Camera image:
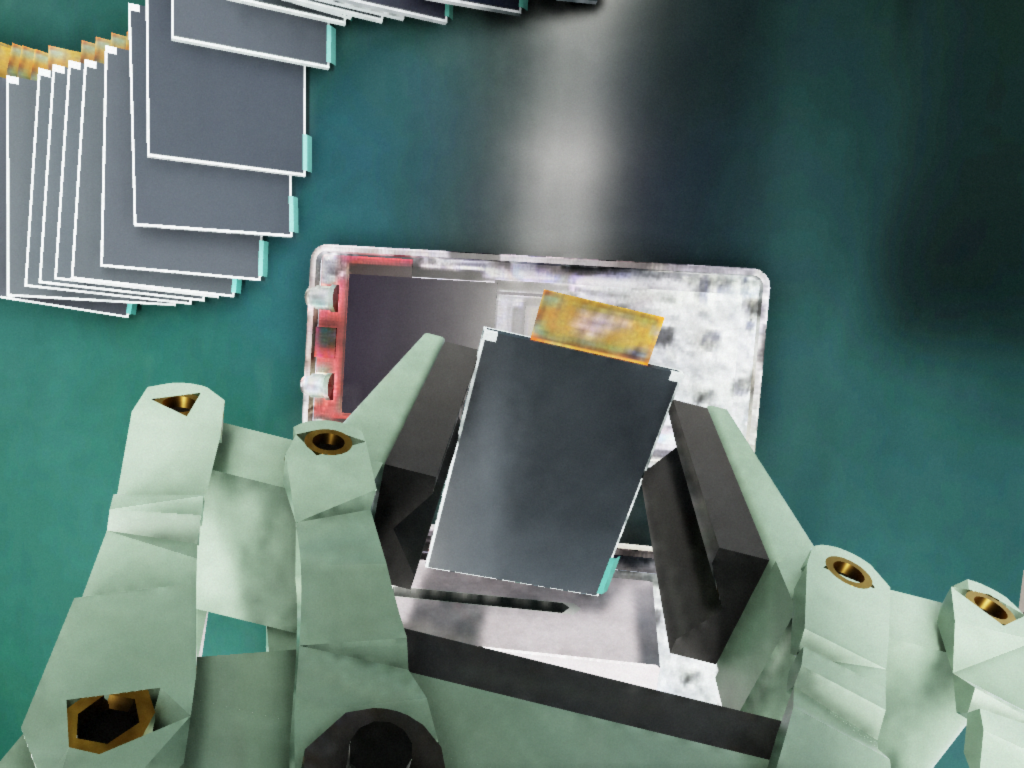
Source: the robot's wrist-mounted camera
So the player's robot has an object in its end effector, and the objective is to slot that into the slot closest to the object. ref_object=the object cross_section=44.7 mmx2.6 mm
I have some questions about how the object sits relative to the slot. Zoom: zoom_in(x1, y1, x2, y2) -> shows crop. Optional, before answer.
zoom_in(300, 240, 790, 730)
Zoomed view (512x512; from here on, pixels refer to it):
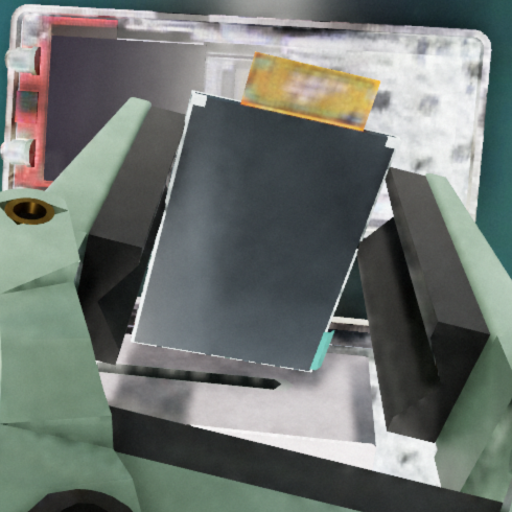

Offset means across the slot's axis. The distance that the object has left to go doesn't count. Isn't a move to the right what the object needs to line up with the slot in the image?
No

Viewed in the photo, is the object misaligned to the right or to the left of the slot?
Right

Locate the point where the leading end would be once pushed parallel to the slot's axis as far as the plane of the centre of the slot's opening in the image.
[225, 390]

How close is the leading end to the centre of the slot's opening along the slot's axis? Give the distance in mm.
10.6 mm

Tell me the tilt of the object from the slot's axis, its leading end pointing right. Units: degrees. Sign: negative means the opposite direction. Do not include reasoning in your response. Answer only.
-13

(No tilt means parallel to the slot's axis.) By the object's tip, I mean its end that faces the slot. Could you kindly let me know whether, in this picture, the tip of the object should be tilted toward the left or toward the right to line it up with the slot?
The tip should be tilted toward the right.

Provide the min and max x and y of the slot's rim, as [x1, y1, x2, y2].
[95, 362, 281, 389]

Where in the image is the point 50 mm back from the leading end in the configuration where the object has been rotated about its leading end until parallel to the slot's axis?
[230, 168]

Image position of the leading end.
[226, 357]

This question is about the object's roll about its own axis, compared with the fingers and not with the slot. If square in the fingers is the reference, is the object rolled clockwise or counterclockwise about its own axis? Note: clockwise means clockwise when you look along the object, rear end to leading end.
Counterclockwise

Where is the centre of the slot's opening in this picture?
[187, 375]

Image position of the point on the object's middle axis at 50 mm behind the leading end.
[285, 164]

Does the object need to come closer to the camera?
No.

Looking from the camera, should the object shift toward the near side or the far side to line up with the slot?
Far side

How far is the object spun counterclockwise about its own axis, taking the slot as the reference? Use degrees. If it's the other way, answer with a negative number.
9

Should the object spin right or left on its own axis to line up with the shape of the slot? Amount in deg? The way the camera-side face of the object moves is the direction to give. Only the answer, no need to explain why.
Left, 9°

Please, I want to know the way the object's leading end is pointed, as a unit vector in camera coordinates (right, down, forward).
[-0.23, 0.89, 0.39]

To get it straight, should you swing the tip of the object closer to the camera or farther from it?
farther

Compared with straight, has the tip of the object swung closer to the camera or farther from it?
closer
